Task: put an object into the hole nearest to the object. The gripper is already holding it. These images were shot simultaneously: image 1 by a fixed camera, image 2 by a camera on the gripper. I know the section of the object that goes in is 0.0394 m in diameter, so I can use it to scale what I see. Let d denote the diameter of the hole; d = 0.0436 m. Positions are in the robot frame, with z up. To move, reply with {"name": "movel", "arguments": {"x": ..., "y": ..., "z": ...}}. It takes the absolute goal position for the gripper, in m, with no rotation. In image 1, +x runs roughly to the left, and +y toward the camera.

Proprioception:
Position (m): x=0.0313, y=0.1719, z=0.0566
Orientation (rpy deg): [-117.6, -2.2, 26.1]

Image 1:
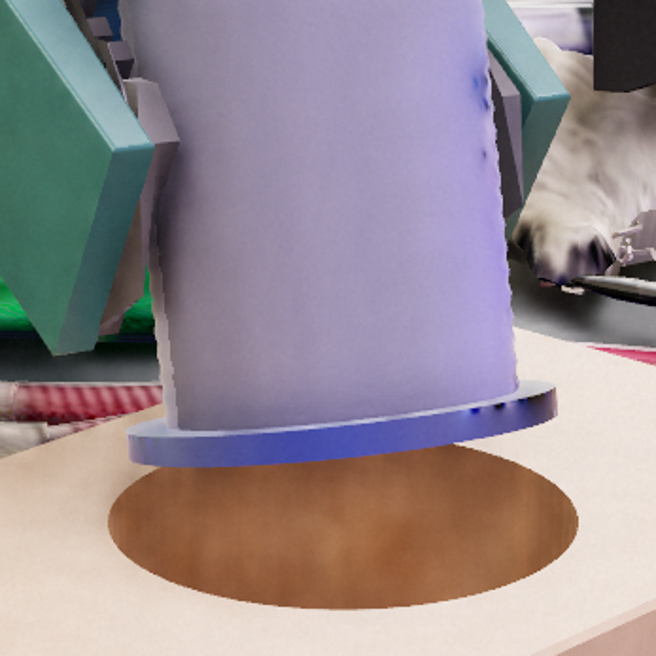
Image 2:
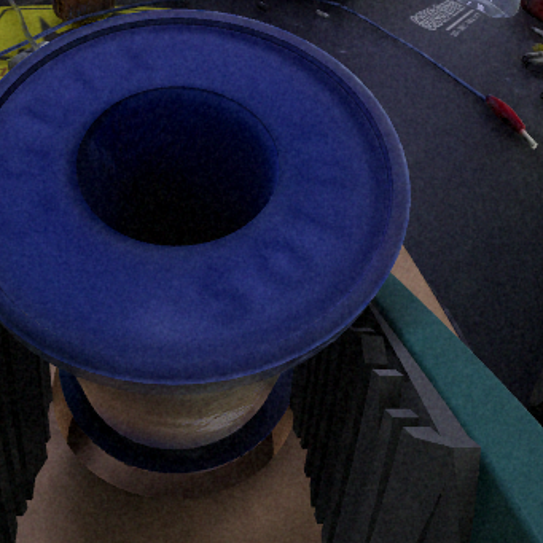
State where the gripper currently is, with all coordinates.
x=0.0313, y=0.1719, z=0.0566
